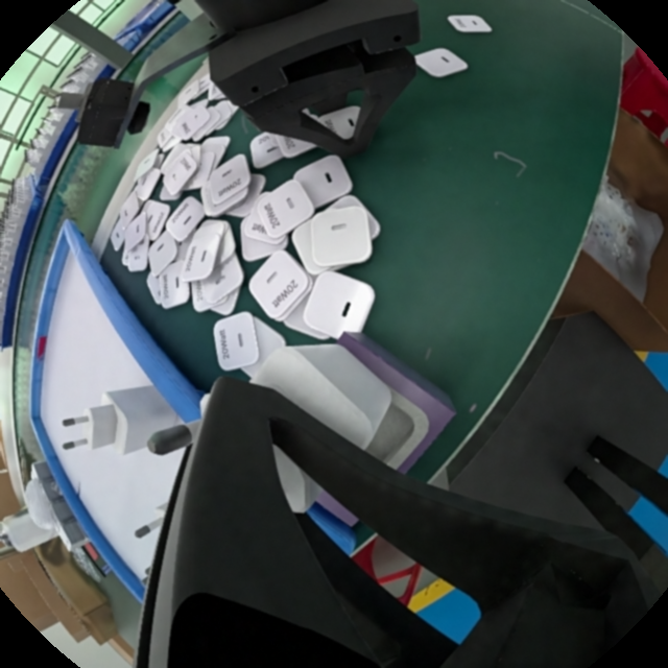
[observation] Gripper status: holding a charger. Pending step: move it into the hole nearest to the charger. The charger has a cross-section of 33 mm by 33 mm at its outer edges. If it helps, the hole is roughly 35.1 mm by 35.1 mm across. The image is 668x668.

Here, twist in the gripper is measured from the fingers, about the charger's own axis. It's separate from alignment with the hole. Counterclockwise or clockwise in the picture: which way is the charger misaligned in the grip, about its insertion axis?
clockwise
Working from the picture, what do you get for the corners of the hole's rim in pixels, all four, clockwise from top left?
(348, 370), (421, 423), (367, 485), (302, 435)
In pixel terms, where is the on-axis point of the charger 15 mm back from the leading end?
(325, 405)
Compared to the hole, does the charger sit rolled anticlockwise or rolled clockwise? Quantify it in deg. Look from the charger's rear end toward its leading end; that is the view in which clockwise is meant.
clockwise, 6 degrees
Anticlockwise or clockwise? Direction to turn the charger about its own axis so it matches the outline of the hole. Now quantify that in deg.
anticlockwise, 6 degrees
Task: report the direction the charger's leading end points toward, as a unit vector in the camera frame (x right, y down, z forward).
[0.29, 0.02, 0.96]
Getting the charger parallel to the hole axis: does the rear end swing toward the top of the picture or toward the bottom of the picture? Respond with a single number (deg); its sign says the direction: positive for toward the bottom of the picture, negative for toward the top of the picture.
0
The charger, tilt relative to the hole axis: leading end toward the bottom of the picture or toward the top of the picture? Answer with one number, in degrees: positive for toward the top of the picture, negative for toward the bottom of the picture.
0
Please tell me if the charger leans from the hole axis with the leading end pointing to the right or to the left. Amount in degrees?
0 degrees
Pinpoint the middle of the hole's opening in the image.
(358, 431)
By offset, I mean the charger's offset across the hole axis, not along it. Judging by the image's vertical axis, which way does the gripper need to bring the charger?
Down
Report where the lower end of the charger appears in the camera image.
(338, 397)
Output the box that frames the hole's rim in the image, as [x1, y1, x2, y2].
[302, 370, 421, 485]
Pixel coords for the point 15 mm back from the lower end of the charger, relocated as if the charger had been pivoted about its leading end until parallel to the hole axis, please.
(325, 406)
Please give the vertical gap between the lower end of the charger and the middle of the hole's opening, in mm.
2 mm
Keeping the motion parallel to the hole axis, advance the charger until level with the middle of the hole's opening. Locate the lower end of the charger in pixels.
(339, 396)
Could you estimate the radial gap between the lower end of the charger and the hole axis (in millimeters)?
16 mm
